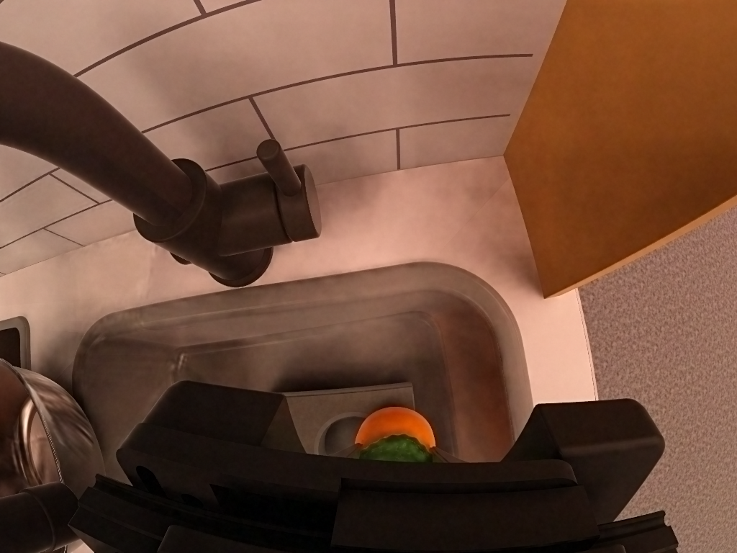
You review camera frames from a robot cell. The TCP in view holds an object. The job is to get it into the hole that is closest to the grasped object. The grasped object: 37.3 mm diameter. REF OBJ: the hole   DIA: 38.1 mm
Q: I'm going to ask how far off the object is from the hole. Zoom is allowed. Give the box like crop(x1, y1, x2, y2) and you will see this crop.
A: crop(240, 253, 540, 553)
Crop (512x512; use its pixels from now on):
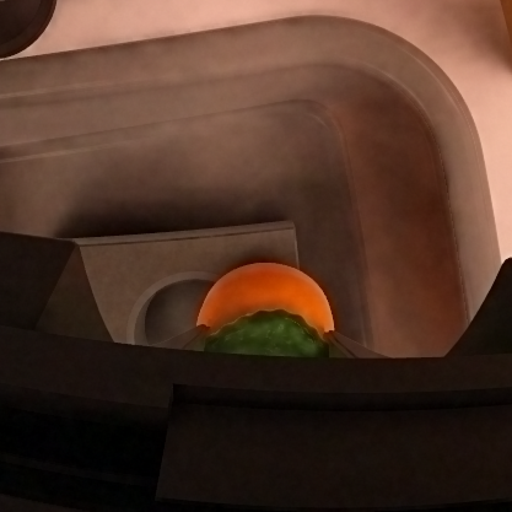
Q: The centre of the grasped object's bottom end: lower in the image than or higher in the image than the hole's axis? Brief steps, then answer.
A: Leading end at (265, 322), hole at (196, 340)
Gap along the axis ≈ 7.0 mm
Pushed straight in, it lands at (266, 317)
Its miss has a component of 23.7 px up in the image
Scale that way ≈ 3.19 px/mm
Offset = 23.7 / 3.19 = 7.4 mm
Answer: Higher
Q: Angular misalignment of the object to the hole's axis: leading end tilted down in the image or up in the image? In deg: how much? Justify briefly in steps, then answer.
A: Leading end at (265, 322)
20 mm back along its center line: (264, 345)
If it were straight, that would be at (264, 338)
The difference has a component of 7.7 px down in the image
At about 3.69 px/mm, that's 7.7 / 3.69 = 2.1 mm
Its tail end leans asin(2.1 / 20) = 6° that way, so its leading end points up in the image
Answer: Up, 6°
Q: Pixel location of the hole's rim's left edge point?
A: (133, 337)
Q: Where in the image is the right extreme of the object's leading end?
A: (331, 321)
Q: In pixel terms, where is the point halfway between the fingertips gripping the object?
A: (262, 341)
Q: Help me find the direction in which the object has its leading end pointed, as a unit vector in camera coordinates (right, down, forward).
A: [0.09, 0.12, 0.99]
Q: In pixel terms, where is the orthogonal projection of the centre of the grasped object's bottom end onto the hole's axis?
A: (193, 345)
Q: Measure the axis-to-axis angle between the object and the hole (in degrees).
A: 6°
